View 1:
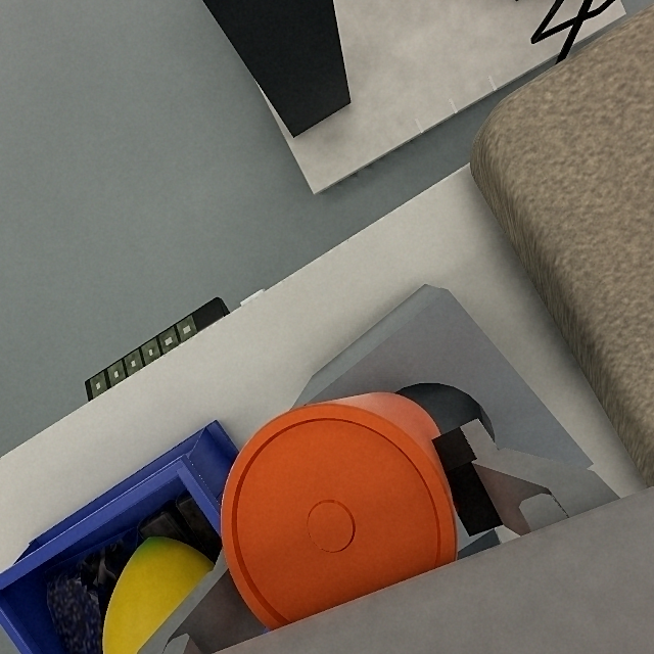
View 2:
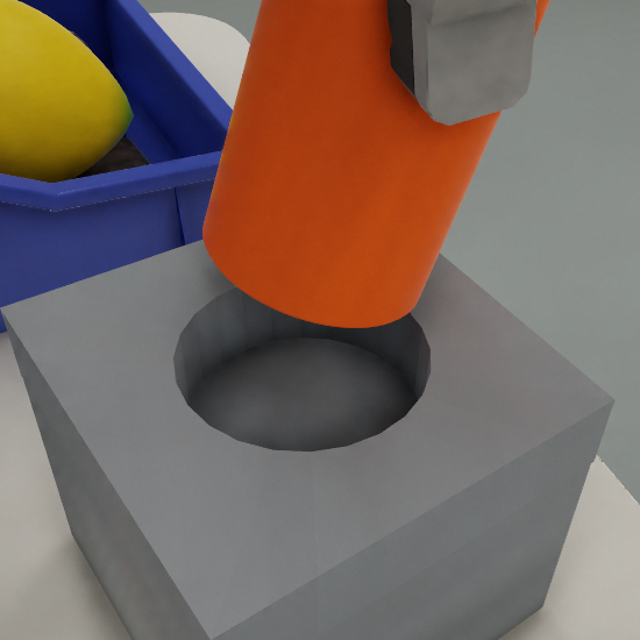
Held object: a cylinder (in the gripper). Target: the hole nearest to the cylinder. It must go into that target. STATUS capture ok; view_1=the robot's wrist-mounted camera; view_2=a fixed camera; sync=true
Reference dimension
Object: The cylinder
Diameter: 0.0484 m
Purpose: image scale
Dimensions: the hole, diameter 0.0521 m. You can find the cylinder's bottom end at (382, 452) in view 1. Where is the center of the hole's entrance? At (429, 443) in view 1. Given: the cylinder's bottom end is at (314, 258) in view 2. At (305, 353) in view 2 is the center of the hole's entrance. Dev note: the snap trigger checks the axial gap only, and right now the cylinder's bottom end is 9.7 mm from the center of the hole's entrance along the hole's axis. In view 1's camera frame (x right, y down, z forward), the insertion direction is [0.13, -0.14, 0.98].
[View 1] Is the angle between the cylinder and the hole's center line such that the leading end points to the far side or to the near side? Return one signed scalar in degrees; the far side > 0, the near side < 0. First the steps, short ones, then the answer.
Leading end at (382, 452)
50 mm back along its center line: (361, 482)
If it were straight, that would be at (383, 531)
The difference has a component of 46.5 px to the near side
At about 3.31 px/mm, that's 46.5 / 3.31 = 14.0 mm
Its back end leans asin(14.0 / 50) = 16° that way, so its leading end points to the far side
Final answer: 16

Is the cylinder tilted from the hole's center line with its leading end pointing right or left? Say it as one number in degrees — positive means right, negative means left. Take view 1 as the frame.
5

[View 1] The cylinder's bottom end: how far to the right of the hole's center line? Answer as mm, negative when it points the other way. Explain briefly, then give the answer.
Leading end at (382, 452), hole at (429, 443)
Gap along the axis ≈ 9.7 mm
Pushed straight in, it lands at (382, 442)
Its miss has a component of 46.6 px left
Scale that way ≈ 2.39 px/mm
Offset = 46.6 / 2.39 = 19.5 mm
Final answer: -19.5
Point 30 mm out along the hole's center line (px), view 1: (440, 479)
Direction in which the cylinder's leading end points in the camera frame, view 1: [0.25, 0.13, 0.96]
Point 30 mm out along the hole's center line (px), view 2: (304, 236)
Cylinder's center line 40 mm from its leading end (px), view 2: (373, 89)
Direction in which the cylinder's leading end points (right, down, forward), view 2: [-0.36, 0.76, 0.54]
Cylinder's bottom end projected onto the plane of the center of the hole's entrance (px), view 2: (314, 292)

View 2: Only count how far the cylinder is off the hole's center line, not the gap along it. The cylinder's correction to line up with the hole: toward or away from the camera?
Toward

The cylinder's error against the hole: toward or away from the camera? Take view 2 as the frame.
Away
